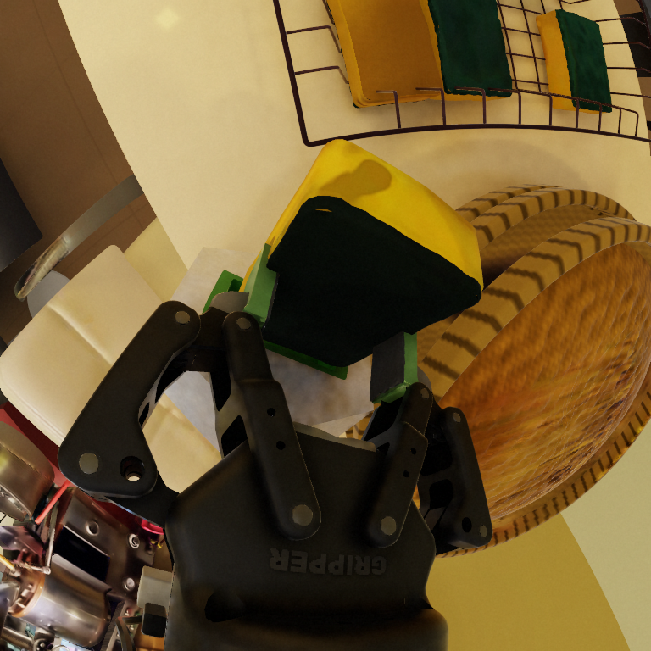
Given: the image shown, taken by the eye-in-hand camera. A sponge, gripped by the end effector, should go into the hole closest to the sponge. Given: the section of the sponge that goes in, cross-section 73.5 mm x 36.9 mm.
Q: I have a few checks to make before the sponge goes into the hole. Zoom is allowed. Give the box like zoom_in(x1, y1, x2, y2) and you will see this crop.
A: zoom_in(170, 100, 480, 410)
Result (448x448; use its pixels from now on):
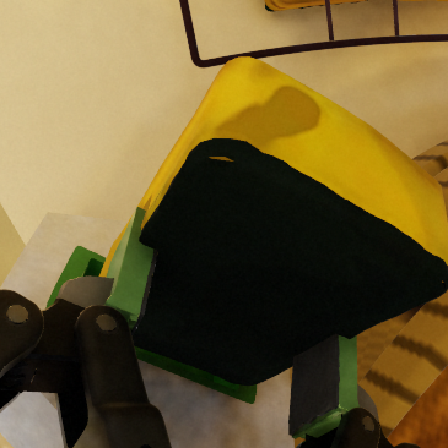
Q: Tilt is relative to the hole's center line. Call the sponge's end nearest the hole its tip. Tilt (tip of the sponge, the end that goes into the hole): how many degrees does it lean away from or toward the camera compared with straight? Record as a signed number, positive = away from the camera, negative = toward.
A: 20°
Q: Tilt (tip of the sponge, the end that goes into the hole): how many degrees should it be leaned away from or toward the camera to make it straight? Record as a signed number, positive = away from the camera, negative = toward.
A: -20°
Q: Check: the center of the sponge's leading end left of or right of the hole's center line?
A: right
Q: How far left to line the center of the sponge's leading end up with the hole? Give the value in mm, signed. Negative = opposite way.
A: 5
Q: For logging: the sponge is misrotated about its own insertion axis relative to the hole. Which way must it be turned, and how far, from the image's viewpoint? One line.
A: clockwise 2 degrees
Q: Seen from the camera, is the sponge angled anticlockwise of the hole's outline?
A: Yes
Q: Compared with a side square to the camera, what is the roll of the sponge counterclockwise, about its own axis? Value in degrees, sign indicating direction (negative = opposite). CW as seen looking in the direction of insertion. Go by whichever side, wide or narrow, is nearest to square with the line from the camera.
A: 28
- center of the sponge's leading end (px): [178, 320]
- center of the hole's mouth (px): [162, 322]
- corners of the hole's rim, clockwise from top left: [89, 256], [242, 326], [240, 392], [63, 318]
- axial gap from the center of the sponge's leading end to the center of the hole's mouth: 6 mm
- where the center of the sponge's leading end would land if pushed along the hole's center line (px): [172, 329]
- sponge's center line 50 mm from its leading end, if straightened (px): [244, 228]
